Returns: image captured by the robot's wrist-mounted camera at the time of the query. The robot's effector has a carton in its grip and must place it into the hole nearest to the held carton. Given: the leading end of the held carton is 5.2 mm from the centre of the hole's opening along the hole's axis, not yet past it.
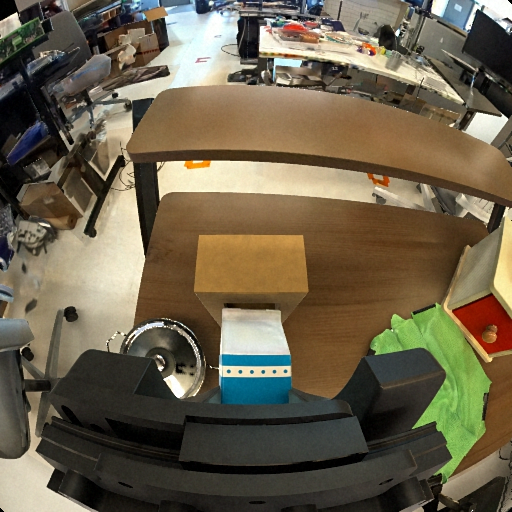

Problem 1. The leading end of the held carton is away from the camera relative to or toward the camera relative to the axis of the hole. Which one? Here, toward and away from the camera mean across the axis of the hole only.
toward

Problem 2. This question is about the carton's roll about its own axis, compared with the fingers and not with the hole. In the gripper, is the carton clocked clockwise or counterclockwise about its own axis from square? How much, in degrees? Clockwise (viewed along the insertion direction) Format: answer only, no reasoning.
8° clockwise

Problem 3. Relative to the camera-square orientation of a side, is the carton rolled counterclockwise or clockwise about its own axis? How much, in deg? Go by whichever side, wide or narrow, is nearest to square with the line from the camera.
8° clockwise

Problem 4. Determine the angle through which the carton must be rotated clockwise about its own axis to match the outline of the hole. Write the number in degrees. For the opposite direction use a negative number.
-7

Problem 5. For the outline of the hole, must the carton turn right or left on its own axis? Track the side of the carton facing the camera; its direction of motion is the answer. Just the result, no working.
left
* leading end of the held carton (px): (251, 308)
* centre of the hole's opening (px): (251, 309)
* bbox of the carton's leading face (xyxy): [222, 307, 280, 310]
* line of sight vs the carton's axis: 78°
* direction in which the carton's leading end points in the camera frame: [-0.01, -0.91, 0.41]
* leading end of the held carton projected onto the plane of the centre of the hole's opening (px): (251, 301)
